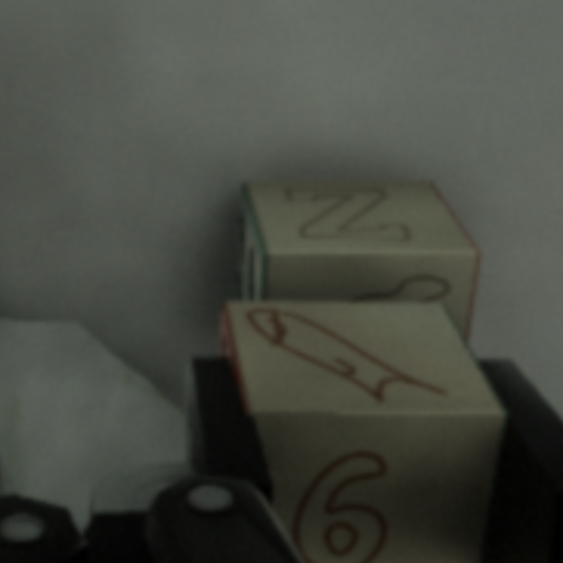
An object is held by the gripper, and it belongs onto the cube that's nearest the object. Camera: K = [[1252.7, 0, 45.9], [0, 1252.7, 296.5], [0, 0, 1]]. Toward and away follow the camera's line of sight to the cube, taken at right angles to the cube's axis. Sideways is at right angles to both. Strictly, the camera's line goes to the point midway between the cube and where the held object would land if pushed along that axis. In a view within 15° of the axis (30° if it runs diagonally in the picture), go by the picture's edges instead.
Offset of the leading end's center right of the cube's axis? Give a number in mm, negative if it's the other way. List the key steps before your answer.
Leading end at [323, 393], cube at [363, 345]
Gap along the axis ≈ 7.0 mm
Pushed straight on, it lands at [315, 369]
Its miss has a component of 52.9 px left
Scale that way ≈ 6.94 px/mm
Offset = 52.9 / 6.94 = 7.6 mm
Answer: -7.6

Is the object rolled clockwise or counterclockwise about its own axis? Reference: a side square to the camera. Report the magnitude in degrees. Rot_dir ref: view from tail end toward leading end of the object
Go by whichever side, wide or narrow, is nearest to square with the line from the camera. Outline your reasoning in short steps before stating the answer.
Across its leading end, its midline runs from [216, 392] to [431, 394]
Square to the camera, that would run from [221, 424] to [429, 361]
So it's rolled about 20° clockwise
Answer: 20° clockwise

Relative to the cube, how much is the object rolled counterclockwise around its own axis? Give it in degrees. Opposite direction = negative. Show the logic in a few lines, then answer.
Across its leading end, its midline runs from [216, 392] to [431, 394]
Matched to the cube, that would run from [216, 393] to [431, 393]
So it's rolled about 0°
Answer: 0

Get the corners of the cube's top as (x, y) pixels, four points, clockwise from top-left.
[263, 251], [483, 251], [456, 432], [251, 431]

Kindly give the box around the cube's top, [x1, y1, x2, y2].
[251, 251, 483, 432]

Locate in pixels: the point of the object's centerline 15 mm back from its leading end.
[342, 451]

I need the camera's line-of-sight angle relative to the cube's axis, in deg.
30
